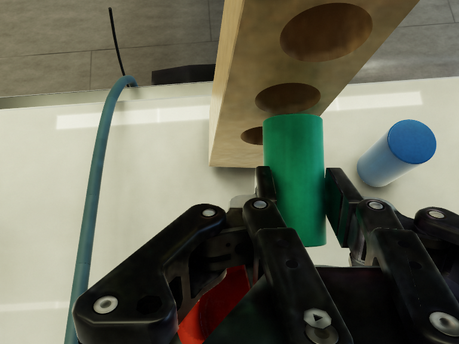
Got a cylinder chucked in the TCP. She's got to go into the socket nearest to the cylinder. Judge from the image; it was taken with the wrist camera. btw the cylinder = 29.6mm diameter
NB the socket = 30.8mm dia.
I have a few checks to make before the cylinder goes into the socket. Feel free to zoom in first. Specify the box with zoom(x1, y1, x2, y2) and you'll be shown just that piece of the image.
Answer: zoom(209, 30, 459, 280)
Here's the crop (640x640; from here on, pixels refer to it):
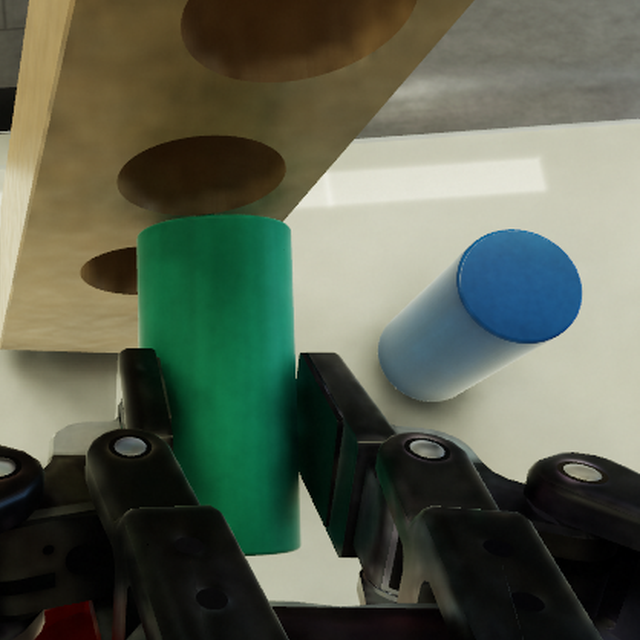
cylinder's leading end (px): (212, 232)
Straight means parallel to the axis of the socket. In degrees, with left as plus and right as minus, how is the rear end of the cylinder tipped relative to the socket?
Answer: +2°
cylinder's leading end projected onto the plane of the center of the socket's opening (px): (211, 205)
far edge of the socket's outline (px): (202, 214)
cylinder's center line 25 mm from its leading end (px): (215, 359)
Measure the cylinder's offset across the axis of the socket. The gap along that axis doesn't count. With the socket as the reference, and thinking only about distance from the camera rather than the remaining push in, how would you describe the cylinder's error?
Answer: Further from the camera than the target
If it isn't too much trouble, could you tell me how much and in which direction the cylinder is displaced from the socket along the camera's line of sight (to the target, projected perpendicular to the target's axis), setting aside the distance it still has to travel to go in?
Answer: 12 mm away from the camera
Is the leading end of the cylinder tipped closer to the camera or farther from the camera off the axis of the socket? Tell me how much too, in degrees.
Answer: 11° closer
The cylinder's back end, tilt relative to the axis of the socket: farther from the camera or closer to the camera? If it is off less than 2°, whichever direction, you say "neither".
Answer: farther
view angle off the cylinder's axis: 77°
